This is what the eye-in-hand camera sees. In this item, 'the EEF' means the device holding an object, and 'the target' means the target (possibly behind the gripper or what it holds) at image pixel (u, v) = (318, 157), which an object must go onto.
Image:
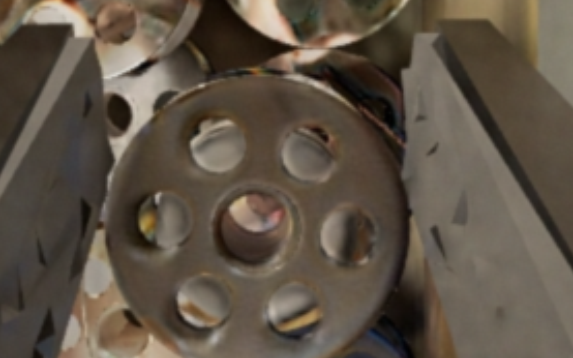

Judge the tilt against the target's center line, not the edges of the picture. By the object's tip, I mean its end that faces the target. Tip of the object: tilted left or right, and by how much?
Left by 4°

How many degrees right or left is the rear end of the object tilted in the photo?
4° right.

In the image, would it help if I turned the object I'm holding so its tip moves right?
Yes

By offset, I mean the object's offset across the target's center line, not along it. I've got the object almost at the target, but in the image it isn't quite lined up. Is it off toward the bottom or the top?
bottom

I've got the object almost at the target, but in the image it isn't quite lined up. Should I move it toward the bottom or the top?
top

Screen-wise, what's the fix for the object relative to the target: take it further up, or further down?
Take it further up on the screen.

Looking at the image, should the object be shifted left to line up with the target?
No

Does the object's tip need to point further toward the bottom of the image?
Yes

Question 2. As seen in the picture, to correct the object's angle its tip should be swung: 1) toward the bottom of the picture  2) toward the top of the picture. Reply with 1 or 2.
1
